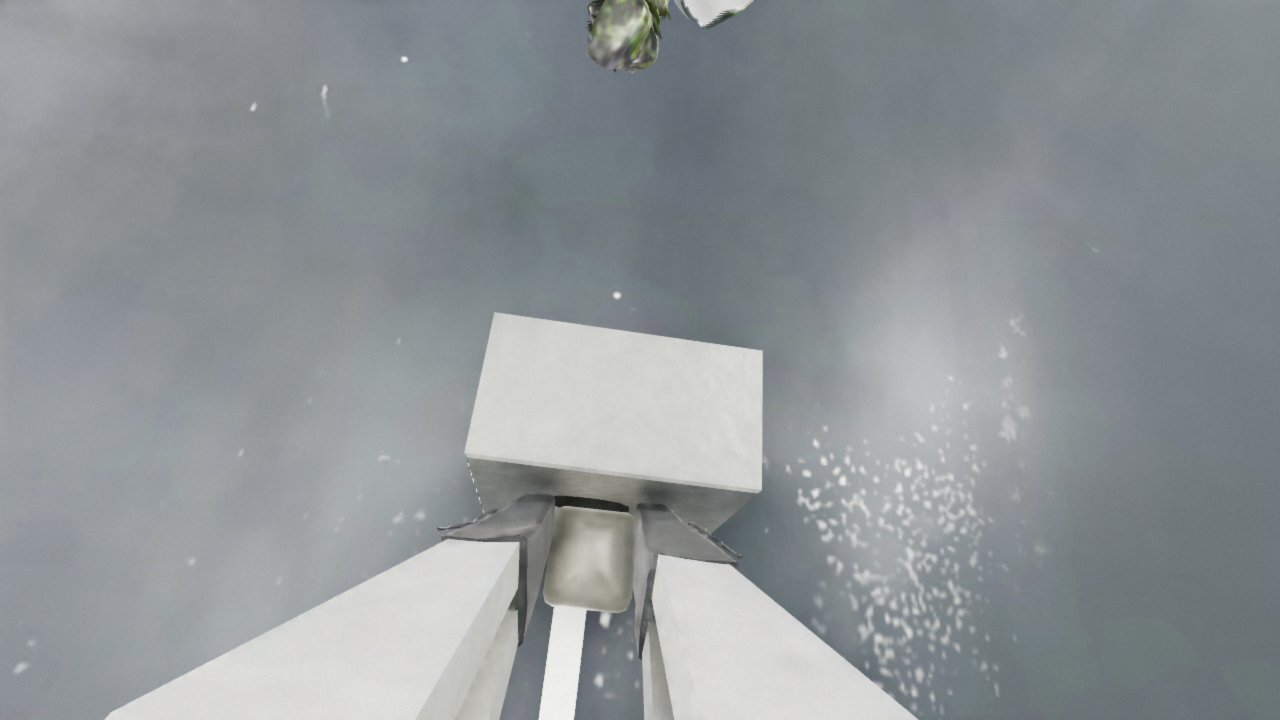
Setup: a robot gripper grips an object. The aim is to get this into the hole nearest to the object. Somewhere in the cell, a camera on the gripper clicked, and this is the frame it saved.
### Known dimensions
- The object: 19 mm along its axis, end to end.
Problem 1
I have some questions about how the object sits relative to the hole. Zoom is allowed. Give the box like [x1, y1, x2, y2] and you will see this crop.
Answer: [520, 440, 720, 640]
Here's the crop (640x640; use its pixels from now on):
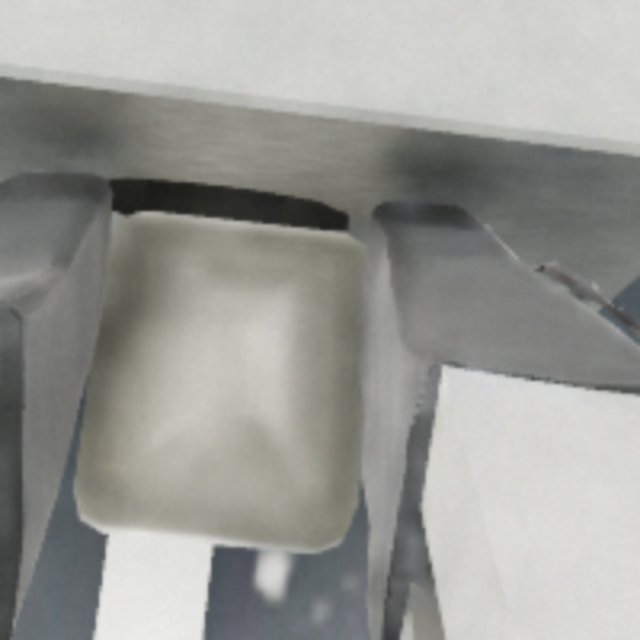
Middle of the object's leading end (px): (242, 231)
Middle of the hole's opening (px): (216, 208)
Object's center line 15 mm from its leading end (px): (218, 466)
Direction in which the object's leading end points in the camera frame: [0.06, -0.84, 0.54]
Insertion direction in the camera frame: [0.09, -0.89, 0.45]
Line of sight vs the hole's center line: 76°
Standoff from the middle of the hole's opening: 1.4 mm
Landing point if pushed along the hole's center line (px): (244, 211)

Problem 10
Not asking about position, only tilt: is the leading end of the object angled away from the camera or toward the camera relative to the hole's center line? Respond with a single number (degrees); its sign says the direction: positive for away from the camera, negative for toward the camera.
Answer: 6

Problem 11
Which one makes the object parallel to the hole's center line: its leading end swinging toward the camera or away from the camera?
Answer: Toward

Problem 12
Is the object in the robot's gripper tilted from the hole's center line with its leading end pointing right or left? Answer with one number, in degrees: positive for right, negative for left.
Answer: -1

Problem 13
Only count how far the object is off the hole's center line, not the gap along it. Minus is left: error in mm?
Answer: 1.9 mm
